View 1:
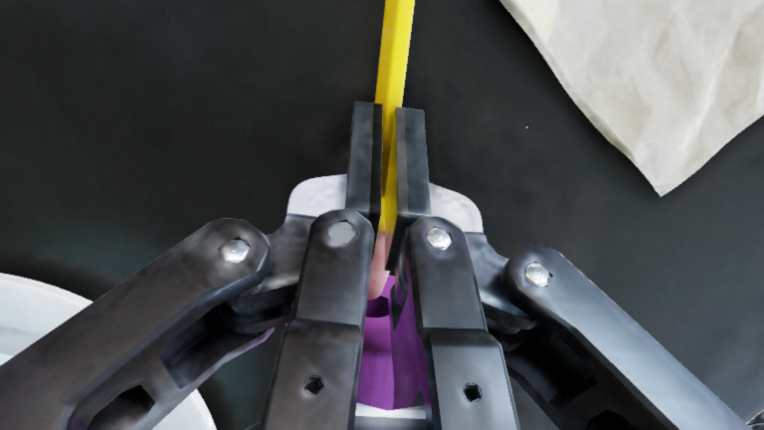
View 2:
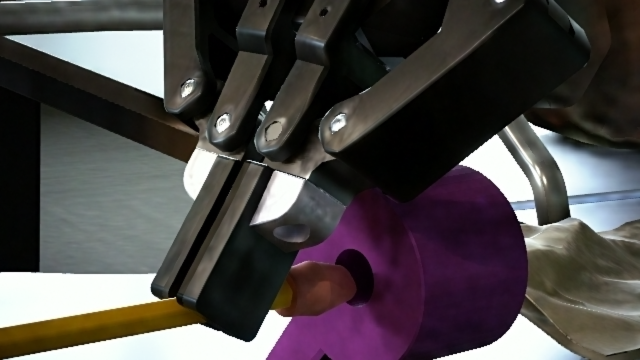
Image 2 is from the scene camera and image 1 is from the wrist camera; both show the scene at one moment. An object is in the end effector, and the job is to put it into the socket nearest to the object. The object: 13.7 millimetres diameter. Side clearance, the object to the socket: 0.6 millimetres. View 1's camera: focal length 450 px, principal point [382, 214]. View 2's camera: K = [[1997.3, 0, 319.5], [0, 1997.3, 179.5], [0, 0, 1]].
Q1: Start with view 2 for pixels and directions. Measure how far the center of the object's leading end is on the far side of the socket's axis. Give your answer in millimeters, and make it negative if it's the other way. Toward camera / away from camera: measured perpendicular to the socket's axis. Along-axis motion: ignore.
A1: -1
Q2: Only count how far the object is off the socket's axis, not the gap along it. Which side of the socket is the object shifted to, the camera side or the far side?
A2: The camera side, 1 mm.
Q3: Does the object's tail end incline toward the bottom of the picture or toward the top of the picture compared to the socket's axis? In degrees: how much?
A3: Up, 1°
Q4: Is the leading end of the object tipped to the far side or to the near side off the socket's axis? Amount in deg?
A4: 0°
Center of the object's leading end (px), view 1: [366, 296]
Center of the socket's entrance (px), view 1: [370, 304]
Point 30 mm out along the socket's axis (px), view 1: [381, 209]
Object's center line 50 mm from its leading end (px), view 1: [385, 127]
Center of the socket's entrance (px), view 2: [353, 277]
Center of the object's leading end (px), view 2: [350, 281]
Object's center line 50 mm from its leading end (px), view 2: [192, 309]
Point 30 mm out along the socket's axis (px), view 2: [262, 296]
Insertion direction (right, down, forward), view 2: [0.74, -0.12, 0.66]
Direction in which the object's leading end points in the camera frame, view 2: [0.74, -0.10, 0.66]
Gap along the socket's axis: 3 mm
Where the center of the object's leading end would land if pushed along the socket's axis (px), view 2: [357, 280]
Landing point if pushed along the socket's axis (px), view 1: [365, 304]
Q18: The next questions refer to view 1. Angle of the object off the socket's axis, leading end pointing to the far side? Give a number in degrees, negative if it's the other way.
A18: 1
